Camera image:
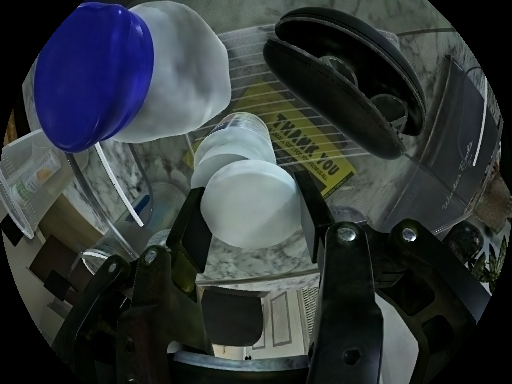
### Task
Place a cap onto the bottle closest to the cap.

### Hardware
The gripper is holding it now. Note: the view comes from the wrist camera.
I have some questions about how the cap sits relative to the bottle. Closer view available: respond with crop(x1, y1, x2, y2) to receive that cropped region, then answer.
crop(140, 70, 380, 310)
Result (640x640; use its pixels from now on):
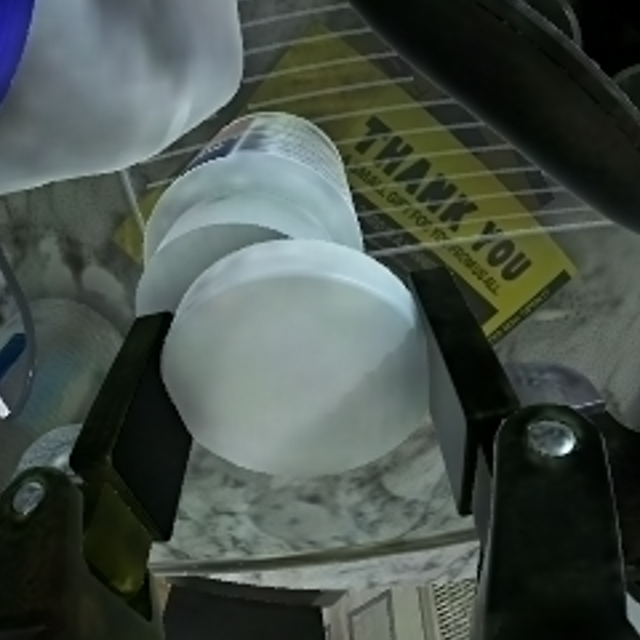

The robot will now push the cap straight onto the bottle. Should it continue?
No. Shift the cap 11.6 mm to the left and 2.1 mm nearer to the camera. Then push it straight on.
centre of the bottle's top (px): (238, 324)
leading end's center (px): (298, 354)
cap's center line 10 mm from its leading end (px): (297, 392)
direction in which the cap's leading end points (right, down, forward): [0.01, -0.58, 0.82]
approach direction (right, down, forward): [-0.01, -0.57, 0.82]
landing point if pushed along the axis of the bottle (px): (298, 340)
